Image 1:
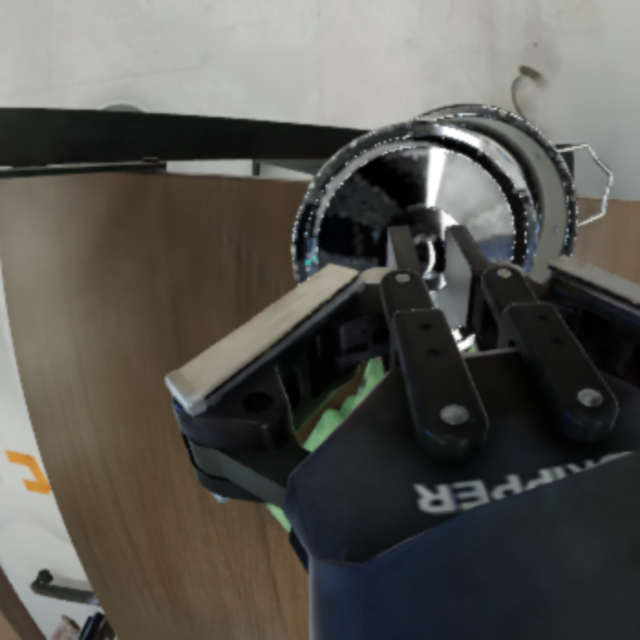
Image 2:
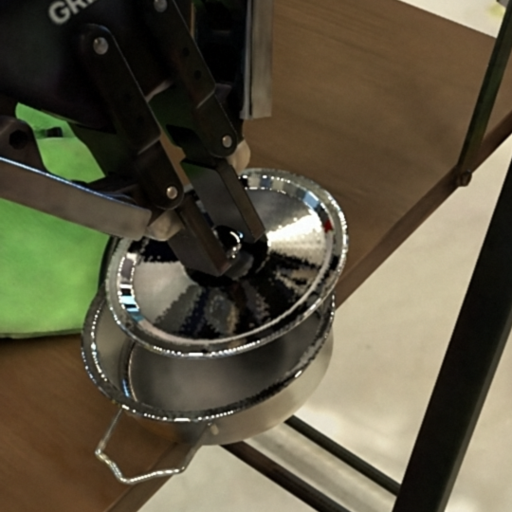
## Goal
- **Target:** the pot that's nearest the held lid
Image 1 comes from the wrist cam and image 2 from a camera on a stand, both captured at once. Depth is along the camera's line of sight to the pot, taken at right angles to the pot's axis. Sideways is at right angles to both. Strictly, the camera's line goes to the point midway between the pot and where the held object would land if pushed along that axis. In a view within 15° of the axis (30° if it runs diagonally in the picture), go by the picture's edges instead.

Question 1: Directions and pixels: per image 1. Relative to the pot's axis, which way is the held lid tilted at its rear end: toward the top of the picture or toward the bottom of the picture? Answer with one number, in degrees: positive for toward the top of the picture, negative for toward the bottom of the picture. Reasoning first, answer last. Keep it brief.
Leading end at (419, 248)
10 mm back along its center line: (425, 256)
If it were straight, that would be at (423, 255)
The difference has a component of 1.4 px toward the bottom of the picture
At about 2.62 px/mm, that's 1.4 / 2.62 = 0.5 mm
Its rear end leans asin(0.5 / 10) = 3° that way, so its leading end points toward the top of the picture
=> -3
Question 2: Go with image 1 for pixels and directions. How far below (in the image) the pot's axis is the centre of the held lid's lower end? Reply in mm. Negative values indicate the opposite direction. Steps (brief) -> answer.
Leading end at (419, 248), pot at (471, 227)
Gap along the axis ≈ 5.2 mm
Pushed straight on, it lands at (417, 245)
Its miss has a component of 17.5 px toward the bottom of the picture
Scale that way ≈ 2.43 px/mm
Offset = 17.5 / 2.43 = 7.2 mm
=> +7.2
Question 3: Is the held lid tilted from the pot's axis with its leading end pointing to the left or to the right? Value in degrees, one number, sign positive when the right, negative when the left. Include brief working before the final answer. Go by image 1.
Leading end at (419, 248)
10 mm back along its center line: (425, 256)
If it were straight, that would be at (423, 255)
The difference has a component of 1.4 px to the right
At about 2.66 px/mm, that's 1.4 / 2.66 = 0.5 mm
Its rear end leans asin(0.5 / 10) = 3° that way, so its leading end points to the left
=> -3
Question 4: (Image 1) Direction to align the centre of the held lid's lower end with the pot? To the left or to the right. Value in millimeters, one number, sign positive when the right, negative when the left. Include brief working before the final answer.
Leading end at (419, 248), pot at (471, 227)
Gap along the axis ≈ 5.2 mm
Pushed straight on, it lands at (417, 245)
Its miss has a component of 53.0 px to the left
Scale that way ≈ 2.42 px/mm
Offset = 53.0 / 2.42 = 21.9 mm
=> +21.9
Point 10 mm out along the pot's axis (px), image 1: (477, 232)
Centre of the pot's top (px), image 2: (209, 311)
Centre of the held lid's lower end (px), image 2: (229, 259)
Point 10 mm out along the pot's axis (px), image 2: (202, 296)
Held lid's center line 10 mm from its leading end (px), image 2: (221, 243)
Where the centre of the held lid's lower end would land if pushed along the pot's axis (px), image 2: (232, 268)
